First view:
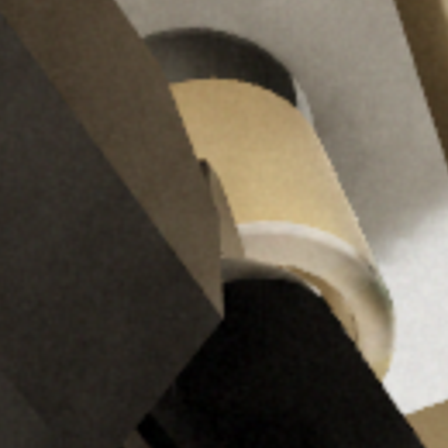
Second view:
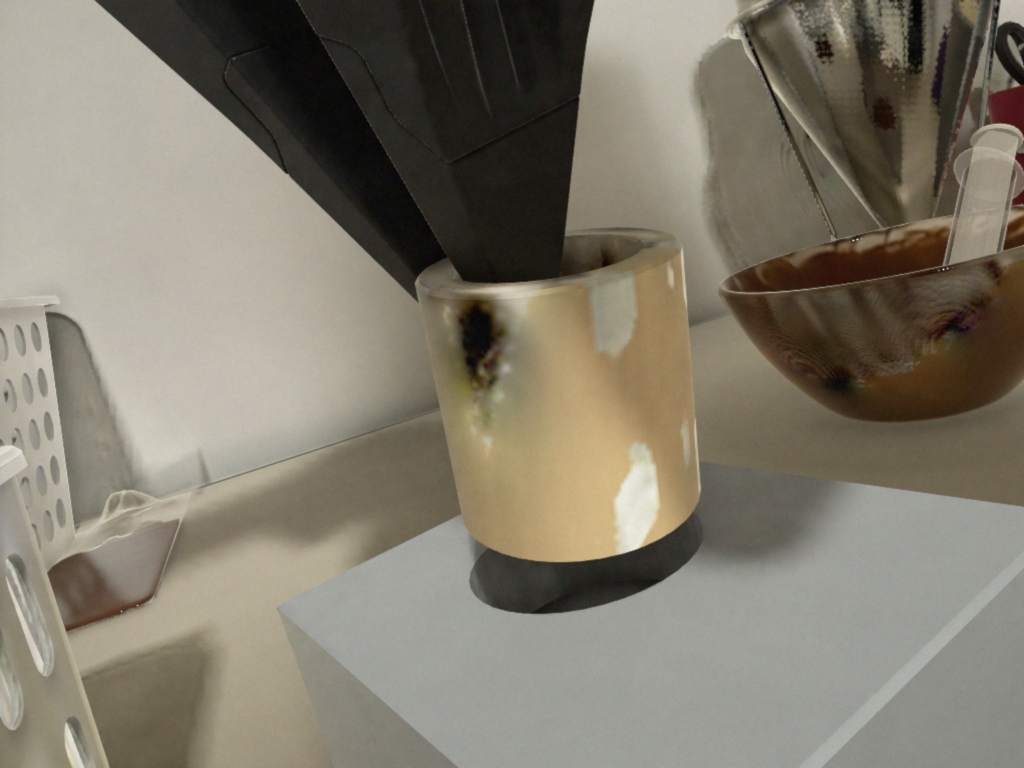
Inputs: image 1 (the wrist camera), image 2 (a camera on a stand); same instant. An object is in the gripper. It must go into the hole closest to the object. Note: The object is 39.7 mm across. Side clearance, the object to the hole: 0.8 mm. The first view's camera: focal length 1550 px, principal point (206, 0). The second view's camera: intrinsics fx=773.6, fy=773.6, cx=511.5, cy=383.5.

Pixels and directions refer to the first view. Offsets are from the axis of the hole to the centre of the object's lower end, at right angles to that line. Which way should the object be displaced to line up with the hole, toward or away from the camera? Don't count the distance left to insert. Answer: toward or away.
toward
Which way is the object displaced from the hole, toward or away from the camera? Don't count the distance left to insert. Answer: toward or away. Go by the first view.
away
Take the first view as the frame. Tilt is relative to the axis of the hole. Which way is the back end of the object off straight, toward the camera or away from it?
Away from the camera, by 11°.
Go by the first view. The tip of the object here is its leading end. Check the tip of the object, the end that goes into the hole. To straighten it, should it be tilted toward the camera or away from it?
Away from it
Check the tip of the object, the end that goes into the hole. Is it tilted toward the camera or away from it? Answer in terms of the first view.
Toward the camera
